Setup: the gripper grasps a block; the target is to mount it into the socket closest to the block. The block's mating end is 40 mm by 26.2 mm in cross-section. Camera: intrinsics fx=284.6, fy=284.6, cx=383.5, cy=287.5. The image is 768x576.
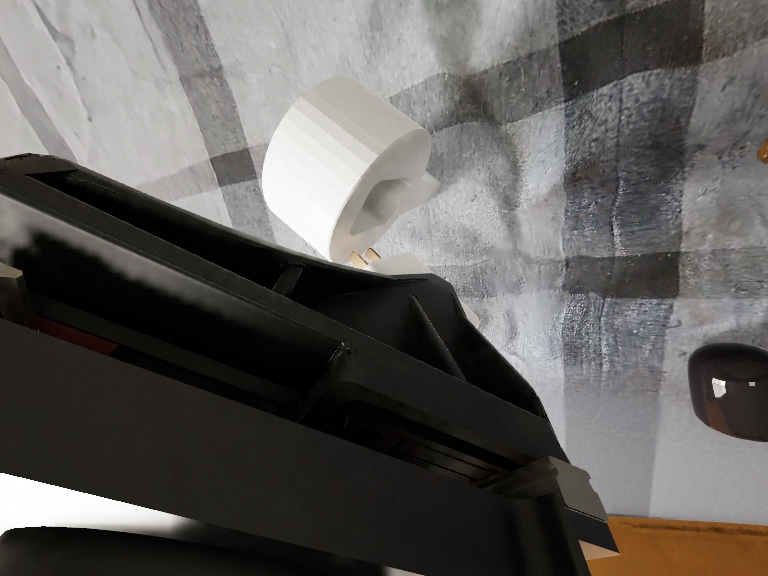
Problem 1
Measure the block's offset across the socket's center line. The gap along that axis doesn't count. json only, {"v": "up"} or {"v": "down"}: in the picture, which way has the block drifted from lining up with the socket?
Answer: {"v": "down"}
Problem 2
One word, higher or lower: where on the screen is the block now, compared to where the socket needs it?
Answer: lower
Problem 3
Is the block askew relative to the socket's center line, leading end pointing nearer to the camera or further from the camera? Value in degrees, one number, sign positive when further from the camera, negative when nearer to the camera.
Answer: 7.1
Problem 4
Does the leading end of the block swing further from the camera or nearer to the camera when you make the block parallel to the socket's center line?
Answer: Nearer
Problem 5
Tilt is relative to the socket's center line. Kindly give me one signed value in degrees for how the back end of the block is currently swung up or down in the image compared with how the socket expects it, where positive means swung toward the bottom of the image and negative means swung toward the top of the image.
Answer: +5.4°
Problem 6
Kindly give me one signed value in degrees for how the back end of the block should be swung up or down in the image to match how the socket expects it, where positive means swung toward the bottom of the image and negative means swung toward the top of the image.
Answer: -5.4°
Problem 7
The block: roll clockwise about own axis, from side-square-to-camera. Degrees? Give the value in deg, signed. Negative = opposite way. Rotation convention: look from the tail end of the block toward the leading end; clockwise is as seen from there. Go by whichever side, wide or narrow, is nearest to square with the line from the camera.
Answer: -31.9
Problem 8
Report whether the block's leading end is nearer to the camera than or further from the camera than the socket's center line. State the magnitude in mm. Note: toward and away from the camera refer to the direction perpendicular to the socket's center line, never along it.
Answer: 1.7 mm further
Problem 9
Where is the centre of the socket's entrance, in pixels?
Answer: (382, 205)
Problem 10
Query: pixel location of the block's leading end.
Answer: (359, 252)
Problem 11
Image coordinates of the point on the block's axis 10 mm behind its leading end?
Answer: (372, 266)
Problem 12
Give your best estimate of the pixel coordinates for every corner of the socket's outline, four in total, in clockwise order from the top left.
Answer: (375, 180), (415, 177), (387, 222), (345, 238)
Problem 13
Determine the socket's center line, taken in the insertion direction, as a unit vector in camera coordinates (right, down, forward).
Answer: [-0.75, -0.64, 0.14]
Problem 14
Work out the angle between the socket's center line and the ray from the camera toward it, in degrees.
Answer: 71.6
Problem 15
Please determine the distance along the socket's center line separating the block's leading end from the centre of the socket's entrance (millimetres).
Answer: 4.9
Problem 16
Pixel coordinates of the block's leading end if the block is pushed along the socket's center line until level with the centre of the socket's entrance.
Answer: (352, 246)
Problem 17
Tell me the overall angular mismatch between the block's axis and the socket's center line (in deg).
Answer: 8.9
